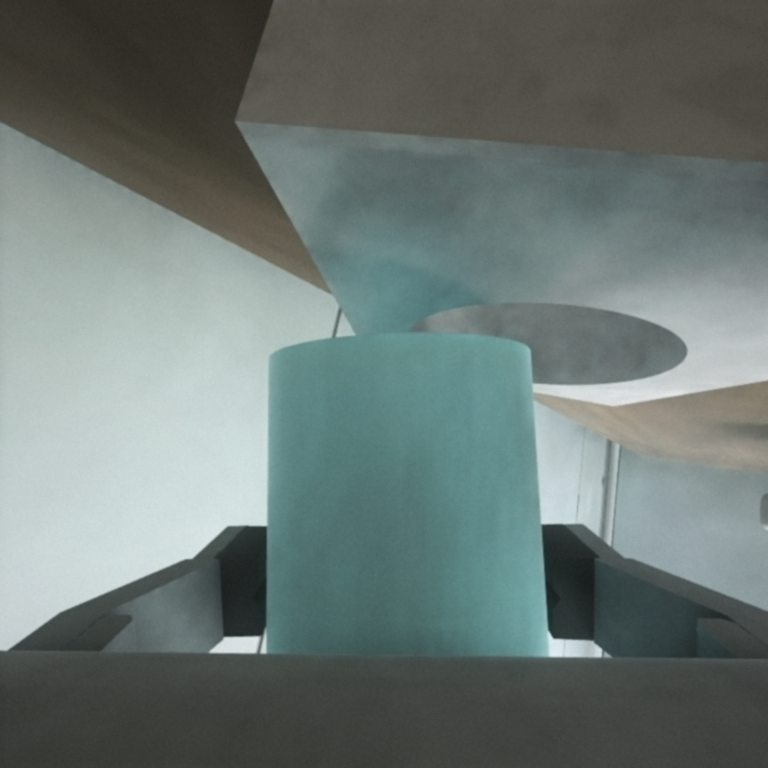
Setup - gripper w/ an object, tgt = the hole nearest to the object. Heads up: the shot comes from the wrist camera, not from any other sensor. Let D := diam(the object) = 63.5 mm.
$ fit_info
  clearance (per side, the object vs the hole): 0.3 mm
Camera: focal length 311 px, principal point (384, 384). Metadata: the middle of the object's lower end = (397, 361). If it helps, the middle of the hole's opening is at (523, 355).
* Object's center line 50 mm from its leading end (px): (402, 560)
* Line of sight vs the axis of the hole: 73 degrees
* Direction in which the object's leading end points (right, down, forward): [-0.02, -1.00, 0.08]
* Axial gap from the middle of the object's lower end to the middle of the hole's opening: 9 mm
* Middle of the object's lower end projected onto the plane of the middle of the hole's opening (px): (403, 329)
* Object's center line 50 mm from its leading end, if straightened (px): (356, 562)
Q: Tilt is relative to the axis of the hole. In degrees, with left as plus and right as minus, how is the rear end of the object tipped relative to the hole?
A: -12°
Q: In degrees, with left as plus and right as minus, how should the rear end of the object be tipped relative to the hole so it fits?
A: +12°
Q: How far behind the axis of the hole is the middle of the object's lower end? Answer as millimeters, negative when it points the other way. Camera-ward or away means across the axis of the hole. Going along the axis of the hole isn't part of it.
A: -9
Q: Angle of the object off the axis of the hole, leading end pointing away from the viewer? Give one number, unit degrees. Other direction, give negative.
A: -7
